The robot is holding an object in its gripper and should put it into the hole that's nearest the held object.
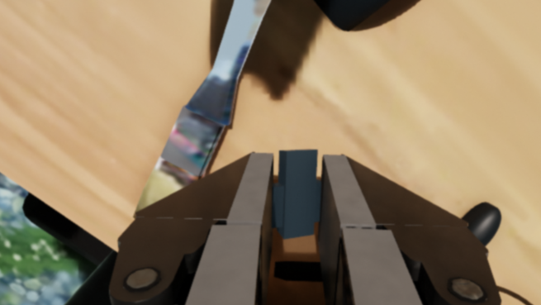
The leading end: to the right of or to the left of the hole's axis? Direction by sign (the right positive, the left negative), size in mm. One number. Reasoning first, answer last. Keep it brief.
Leading end at (295, 233), hole at (306, 271)
Gap along the axis ≈ 13.6 mm
Pushed straight in, it lands at (294, 274)
Its miss has a component of 12.0 px to the left
Scale that way ≈ 3.4 px/mm
Offset = 12.0 / 3.4 = 3.5 mm
Answer: -3.5
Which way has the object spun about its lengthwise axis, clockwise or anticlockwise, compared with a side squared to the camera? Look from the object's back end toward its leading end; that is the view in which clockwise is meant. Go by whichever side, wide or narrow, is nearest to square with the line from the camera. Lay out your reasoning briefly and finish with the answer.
Across its leading end, its midline runs from (280, 235) to (309, 231)
Square to the camera, that would run from (279, 232) to (311, 234)
So it's rolled about 26° anticlockwise
Answer: Anticlockwise
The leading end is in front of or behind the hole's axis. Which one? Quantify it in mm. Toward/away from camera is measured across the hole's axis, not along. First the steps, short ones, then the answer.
Leading end at (295, 233), hole at (306, 271)
Gap along the axis ≈ 13.6 mm
Pushed straight in, it lands at (294, 274)
Its miss has a component of 4.1 px toward the viewer
Scale that way ≈ 2.14 px/mm
Offset = 4.1 / 2.14 = 1.9 mm
Answer: In front, 1.9 mm
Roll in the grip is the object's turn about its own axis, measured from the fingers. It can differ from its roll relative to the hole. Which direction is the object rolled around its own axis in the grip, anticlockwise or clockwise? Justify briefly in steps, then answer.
Across its leading end, its midline runs from (280, 235) to (309, 231)
Square in the fingers, that would run from (279, 233) to (311, 233)
So it's rolled about 24° anticlockwise
Answer: Anticlockwise
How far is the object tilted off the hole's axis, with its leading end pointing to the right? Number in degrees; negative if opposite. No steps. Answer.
0
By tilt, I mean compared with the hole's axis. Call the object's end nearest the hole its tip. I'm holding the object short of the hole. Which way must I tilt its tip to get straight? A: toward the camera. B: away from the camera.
B
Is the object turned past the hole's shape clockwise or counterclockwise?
counterclockwise
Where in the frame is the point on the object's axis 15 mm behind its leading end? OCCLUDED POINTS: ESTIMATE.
(296, 181)
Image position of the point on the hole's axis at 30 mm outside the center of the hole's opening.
(309, 176)
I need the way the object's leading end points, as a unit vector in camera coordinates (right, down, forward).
[-0.02, 0.98, 0.18]
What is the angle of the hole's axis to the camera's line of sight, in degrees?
54°
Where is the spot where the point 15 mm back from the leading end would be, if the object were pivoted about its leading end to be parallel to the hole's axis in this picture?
(296, 183)
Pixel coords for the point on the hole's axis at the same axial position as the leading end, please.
(307, 230)
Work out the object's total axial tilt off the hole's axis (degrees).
7°
